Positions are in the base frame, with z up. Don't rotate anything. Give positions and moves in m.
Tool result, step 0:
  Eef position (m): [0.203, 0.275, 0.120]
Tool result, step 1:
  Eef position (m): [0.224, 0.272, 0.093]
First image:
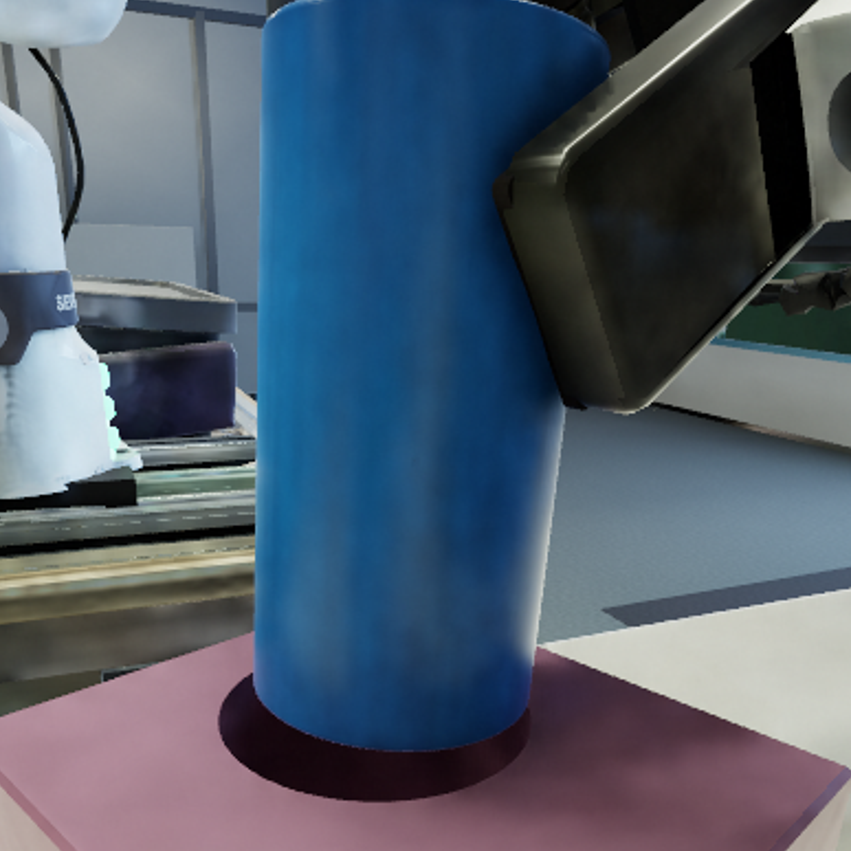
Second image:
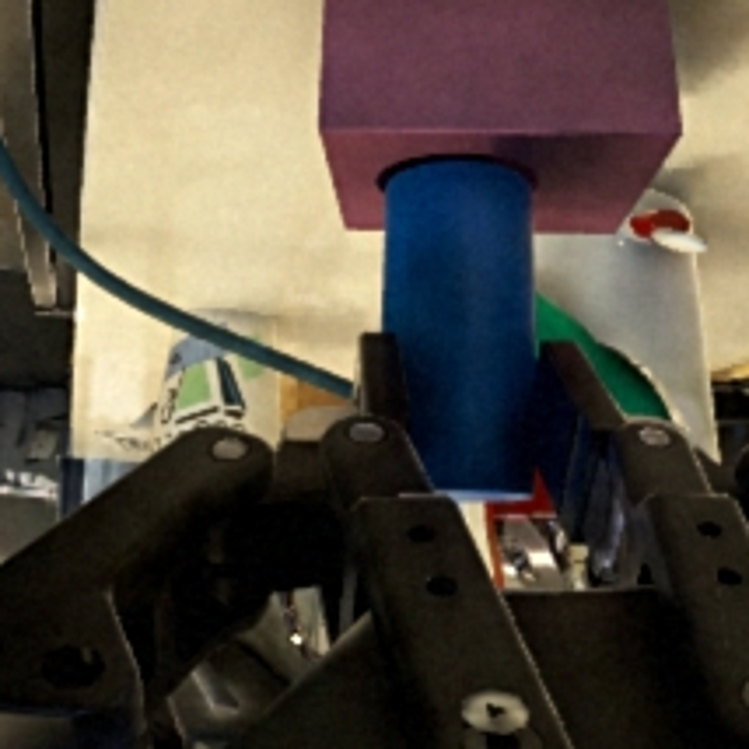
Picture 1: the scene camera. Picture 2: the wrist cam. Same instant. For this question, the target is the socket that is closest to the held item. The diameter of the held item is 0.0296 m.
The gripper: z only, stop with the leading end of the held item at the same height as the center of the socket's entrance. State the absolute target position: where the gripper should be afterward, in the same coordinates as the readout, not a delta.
[0.224, 0.272, 0.091]
